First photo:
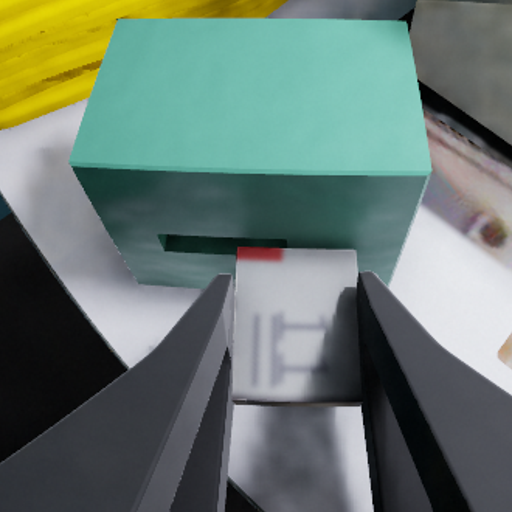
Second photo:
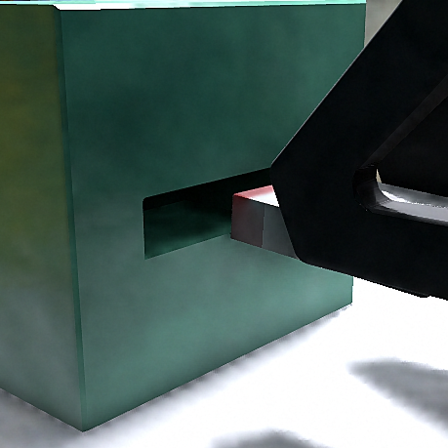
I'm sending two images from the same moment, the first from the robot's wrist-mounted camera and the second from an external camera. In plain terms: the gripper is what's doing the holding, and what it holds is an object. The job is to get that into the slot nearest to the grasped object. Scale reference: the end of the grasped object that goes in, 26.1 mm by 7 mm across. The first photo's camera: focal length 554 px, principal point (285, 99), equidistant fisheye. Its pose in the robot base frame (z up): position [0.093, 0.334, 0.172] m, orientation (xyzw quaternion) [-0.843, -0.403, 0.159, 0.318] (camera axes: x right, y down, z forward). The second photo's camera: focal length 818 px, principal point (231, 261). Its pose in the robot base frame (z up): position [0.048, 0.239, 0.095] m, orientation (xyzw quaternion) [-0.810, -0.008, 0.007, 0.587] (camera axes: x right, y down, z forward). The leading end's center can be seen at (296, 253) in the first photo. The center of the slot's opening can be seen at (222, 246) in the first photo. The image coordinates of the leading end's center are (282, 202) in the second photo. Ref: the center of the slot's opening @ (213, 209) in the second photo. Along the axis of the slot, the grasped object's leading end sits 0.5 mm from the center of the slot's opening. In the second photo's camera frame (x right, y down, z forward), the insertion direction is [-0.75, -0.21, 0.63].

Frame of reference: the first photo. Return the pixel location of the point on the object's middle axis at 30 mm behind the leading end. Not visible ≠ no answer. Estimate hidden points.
(293, 390)
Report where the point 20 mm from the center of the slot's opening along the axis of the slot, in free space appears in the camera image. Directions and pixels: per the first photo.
(214, 333)
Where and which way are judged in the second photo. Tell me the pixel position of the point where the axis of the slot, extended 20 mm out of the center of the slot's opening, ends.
(324, 235)
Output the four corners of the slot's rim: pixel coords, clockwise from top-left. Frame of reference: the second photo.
(142, 198), (273, 166), (272, 219), (144, 259)
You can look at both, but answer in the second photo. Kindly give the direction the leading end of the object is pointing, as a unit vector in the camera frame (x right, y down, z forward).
[-0.75, -0.26, 0.61]
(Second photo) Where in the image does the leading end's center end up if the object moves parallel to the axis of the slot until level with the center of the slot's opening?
(280, 201)
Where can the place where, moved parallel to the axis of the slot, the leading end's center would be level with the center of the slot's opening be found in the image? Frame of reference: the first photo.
(296, 252)
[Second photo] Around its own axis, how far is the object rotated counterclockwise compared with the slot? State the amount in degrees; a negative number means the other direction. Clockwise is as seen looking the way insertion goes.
-1
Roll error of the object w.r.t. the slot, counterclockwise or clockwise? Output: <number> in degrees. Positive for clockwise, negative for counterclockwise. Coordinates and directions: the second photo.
1
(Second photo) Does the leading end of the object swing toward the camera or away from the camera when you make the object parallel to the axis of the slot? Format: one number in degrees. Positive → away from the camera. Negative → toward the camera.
1
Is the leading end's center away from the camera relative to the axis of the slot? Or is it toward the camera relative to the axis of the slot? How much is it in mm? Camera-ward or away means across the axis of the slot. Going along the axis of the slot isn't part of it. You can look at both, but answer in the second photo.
away, 16 mm
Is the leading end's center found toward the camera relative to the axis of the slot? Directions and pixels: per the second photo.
no
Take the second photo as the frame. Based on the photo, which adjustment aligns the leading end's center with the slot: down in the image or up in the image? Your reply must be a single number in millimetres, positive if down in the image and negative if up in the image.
3
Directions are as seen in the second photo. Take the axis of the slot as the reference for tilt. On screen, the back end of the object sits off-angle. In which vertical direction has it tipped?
Down
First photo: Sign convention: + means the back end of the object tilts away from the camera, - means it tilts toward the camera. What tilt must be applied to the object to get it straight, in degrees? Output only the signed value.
-3
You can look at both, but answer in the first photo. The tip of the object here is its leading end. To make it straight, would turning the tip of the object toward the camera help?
No
